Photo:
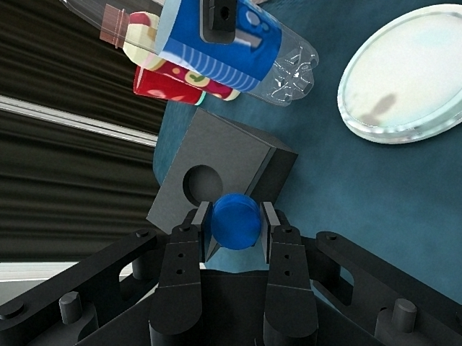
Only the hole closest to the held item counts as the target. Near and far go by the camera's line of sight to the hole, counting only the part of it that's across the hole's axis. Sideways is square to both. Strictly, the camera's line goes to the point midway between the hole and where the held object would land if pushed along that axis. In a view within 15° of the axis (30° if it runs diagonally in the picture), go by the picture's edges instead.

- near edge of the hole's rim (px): [220, 176]
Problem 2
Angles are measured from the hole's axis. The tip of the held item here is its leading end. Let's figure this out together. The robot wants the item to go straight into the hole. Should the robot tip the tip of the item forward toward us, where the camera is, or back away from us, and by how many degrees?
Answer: Forward toward us, 9 degrees.
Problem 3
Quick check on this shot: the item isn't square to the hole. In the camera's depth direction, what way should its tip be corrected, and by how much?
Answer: Toward the camera, 9°
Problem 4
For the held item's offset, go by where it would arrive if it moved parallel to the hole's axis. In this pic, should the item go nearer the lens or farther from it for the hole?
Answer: Farther
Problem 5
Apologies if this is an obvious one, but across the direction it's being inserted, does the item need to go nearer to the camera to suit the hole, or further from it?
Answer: further
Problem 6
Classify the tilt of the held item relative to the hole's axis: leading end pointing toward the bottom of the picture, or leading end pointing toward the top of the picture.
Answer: up
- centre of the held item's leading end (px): [236, 216]
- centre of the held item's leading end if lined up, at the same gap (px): [190, 190]
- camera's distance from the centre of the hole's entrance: 18.5 cm
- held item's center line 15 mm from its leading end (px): [236, 226]
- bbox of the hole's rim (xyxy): [182, 164, 222, 208]
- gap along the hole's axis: 20.4 mm
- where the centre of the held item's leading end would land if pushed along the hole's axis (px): [243, 209]
